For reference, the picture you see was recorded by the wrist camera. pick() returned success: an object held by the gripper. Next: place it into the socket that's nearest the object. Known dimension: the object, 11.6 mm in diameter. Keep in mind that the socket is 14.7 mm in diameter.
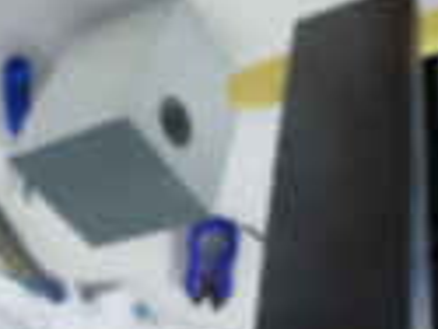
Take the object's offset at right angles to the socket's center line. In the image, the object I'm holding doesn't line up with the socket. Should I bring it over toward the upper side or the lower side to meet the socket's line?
lower
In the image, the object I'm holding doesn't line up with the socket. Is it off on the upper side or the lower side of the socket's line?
upper
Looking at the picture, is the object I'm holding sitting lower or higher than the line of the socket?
higher
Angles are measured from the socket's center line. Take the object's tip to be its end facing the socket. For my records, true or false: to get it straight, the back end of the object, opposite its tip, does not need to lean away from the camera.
False
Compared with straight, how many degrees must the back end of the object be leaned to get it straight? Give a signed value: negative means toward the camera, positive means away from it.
+5.0°
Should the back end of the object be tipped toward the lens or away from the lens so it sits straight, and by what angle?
Away from the lens, 5.0°
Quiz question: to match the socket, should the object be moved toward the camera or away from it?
Away from it
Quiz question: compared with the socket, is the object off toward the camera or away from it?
Toward it
